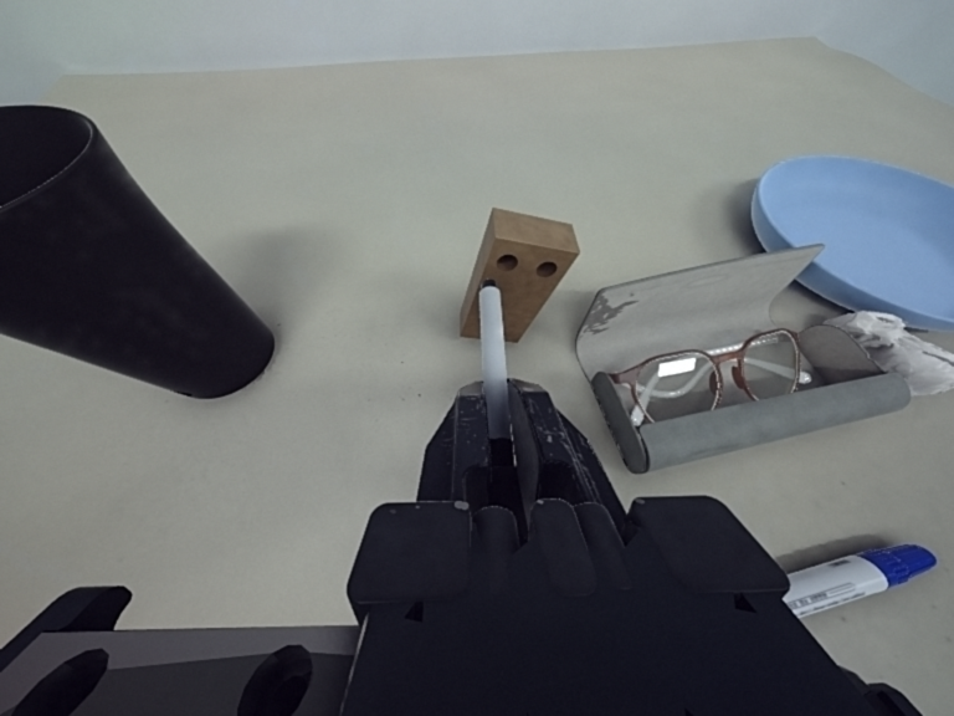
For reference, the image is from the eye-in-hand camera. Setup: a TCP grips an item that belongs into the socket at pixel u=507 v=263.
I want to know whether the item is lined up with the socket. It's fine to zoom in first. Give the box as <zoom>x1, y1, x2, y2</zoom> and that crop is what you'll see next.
<zoom>440, 220, 570, 350</zoom>
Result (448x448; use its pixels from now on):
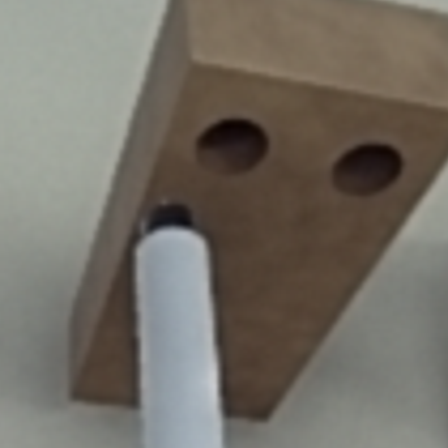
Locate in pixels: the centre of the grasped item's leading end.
(169, 219)
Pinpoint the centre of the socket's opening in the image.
(231, 147)
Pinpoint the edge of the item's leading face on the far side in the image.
(172, 237)
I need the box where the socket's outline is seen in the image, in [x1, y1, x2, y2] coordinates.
[194, 118, 268, 175]
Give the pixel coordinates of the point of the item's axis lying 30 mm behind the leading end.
(180, 405)
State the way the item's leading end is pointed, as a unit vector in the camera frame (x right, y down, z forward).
[-0.03, -0.88, 0.48]
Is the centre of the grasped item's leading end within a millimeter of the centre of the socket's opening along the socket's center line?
No
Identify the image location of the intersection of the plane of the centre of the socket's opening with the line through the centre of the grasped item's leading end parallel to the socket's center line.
(165, 167)
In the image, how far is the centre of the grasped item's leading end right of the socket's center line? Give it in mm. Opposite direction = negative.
-9.4
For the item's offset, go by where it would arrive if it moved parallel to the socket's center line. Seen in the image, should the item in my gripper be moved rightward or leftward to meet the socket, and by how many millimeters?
Rightward, 9.4 mm
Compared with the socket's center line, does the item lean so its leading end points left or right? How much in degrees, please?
Right, 1°
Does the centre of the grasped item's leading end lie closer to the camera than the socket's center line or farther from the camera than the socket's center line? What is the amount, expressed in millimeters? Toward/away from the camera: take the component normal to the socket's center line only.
Farther, 2.1 mm
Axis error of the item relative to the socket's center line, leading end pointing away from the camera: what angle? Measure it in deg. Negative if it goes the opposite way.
0
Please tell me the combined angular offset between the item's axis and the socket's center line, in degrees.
1°
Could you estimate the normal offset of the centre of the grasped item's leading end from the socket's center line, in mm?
9.6 mm
